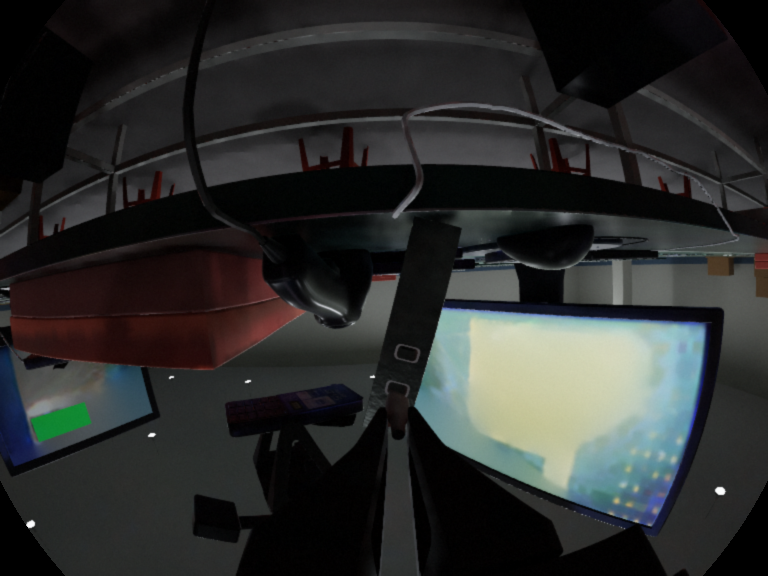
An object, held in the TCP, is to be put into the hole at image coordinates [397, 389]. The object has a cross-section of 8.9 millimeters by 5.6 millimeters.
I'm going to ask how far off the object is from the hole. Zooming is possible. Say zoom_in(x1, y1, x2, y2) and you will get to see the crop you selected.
zoom_in(330, 320, 440, 430)
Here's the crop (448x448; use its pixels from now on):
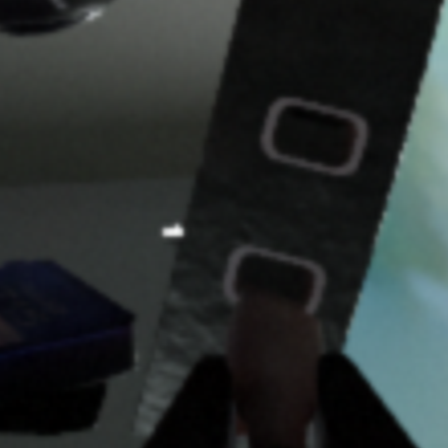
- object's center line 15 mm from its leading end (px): [275, 368]
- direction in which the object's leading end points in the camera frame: [0.03, -0.08, 1.00]
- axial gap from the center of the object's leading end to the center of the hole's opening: 22.5 mm
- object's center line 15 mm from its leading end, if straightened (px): [260, 364]
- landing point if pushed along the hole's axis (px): [287, 226]
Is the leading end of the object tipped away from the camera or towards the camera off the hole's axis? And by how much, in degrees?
0.6 degrees towards
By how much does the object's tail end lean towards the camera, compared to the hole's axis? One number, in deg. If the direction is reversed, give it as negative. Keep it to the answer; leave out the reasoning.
-0.6
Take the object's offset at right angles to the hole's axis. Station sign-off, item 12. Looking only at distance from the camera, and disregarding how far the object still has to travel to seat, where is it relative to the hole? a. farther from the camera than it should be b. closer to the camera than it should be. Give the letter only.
b
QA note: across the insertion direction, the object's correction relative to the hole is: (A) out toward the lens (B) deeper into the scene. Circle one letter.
B
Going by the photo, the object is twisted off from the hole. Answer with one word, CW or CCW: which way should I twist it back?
CCW
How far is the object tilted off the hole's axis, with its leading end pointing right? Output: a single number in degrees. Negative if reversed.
-5.4
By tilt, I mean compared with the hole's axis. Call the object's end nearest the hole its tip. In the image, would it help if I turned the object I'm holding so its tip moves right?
Yes
